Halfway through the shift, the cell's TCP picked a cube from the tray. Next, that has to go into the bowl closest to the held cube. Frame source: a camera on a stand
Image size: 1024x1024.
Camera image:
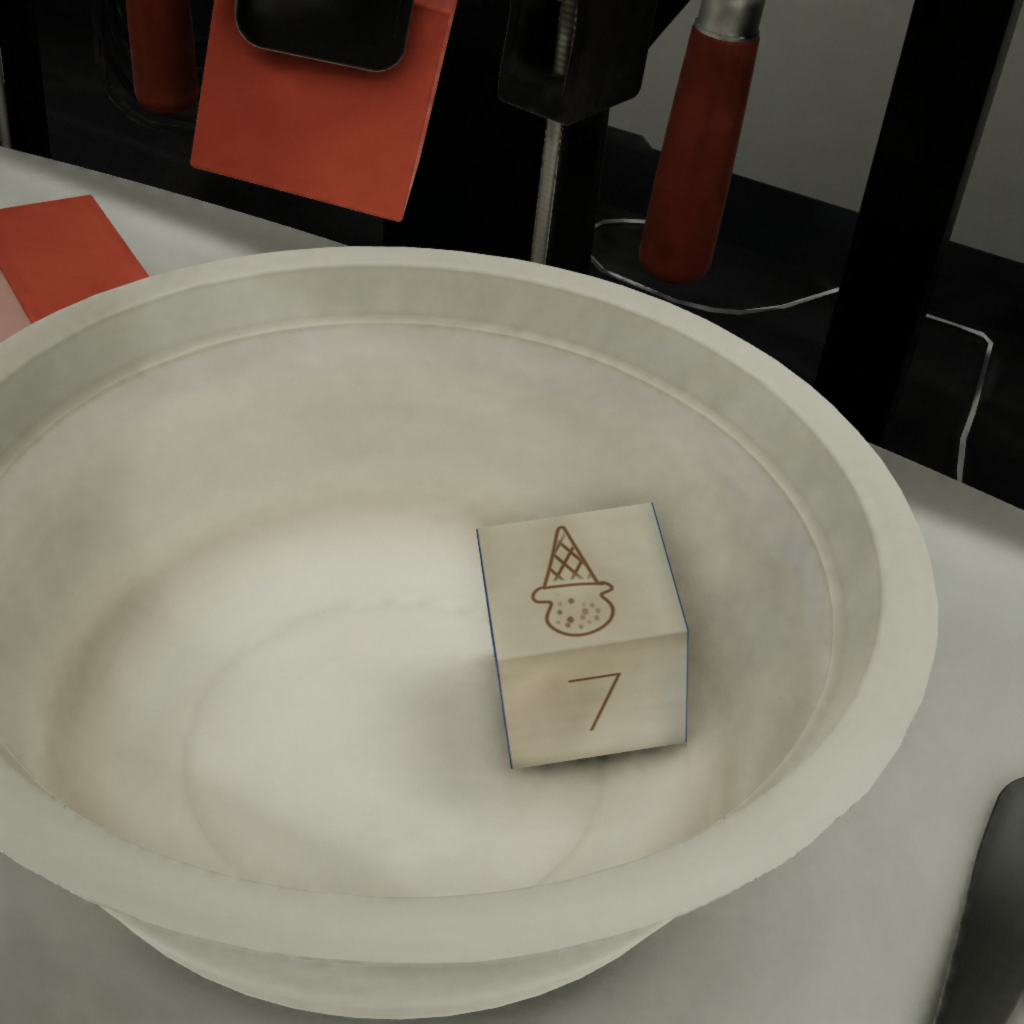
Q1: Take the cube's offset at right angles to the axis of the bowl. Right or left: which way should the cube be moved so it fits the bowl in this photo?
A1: right

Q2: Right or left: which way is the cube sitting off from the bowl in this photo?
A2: left

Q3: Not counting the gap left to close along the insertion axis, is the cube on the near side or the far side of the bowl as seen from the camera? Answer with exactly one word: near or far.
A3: far

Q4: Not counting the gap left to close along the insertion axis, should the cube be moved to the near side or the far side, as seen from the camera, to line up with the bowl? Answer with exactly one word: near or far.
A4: near

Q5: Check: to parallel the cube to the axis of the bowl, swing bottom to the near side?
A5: no

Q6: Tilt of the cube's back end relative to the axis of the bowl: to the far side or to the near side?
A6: far side

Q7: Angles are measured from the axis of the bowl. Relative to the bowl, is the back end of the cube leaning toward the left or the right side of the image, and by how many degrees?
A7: Toward the right side, 11 degrees

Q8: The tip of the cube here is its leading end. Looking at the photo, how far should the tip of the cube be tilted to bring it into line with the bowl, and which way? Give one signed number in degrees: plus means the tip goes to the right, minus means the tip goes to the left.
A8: 11°
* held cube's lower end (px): [311, 164]
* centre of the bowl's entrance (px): [408, 497]
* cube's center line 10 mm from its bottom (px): [325, 98]
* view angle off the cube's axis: 71°
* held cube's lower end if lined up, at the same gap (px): [418, 270]
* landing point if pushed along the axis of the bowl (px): [313, 381]
